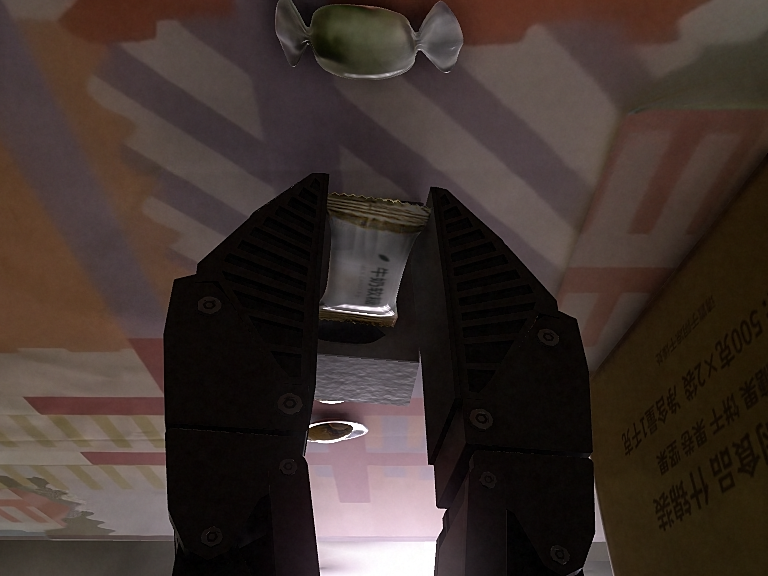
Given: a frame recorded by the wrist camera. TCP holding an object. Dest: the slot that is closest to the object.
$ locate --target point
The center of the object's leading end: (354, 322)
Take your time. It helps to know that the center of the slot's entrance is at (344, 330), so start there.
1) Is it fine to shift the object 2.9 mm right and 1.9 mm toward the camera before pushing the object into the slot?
Not yet. That move goes the wrong way. Tilt the object's back end 4° left, pivoting on its leading end. Shift the object 2.9 mm left and 1.9 mm toward the camera. Then slide it straight in.

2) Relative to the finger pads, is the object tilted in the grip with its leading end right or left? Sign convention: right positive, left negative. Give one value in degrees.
+1
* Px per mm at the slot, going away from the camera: 2.7
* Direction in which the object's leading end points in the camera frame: [-0.14, 0.57, 0.81]
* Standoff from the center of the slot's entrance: 2.1 mm
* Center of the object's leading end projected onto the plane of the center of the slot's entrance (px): (354, 326)
